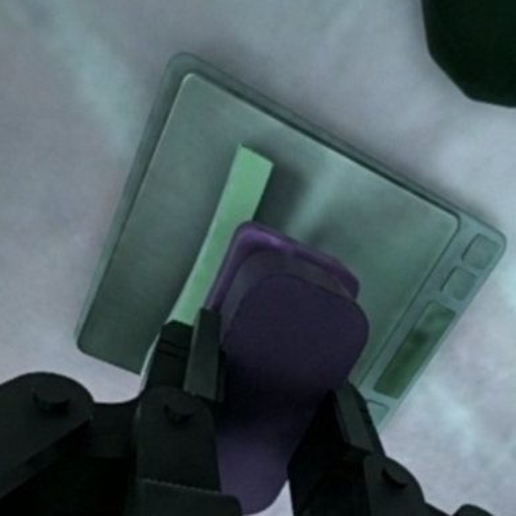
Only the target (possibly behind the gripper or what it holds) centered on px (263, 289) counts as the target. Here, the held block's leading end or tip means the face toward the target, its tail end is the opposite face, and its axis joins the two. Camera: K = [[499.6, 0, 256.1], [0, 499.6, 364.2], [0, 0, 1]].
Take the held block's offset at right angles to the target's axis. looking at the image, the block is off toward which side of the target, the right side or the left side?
the left side

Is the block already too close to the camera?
No

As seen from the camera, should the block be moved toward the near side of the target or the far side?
near

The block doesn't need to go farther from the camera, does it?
No, it doesn't.
